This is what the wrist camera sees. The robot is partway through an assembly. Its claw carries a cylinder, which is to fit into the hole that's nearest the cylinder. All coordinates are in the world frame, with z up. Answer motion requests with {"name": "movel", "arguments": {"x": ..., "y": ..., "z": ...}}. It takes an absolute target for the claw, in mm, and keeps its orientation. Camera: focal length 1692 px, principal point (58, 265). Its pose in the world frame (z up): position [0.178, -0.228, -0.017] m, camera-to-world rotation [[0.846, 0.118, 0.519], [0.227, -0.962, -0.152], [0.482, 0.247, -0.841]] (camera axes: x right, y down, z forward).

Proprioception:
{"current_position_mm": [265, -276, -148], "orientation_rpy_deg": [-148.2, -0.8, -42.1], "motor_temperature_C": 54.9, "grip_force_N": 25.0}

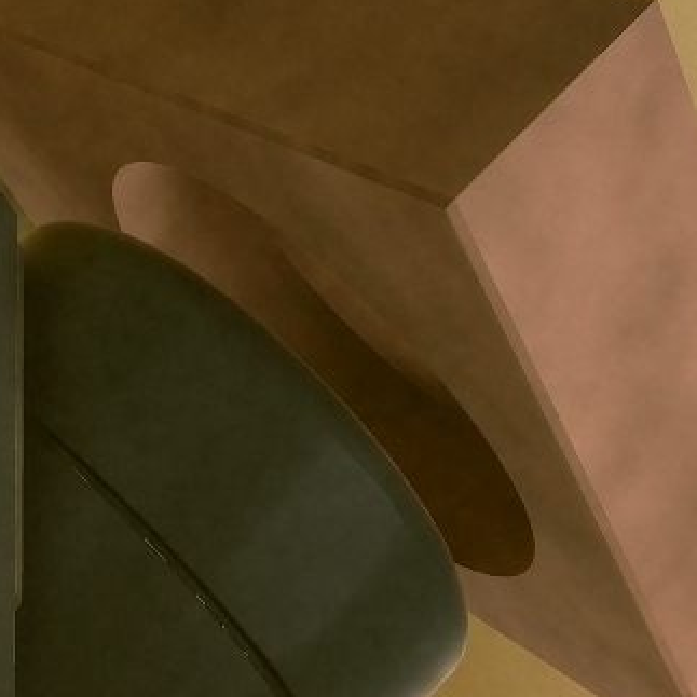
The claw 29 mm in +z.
{"name": "movel", "arguments": {"x": 265, "y": -276, "z": -119}}
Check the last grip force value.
25.0 N
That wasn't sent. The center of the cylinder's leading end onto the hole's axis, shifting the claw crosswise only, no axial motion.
{"name": "movel", "arguments": {"x": 270, "y": -280, "z": -156}}
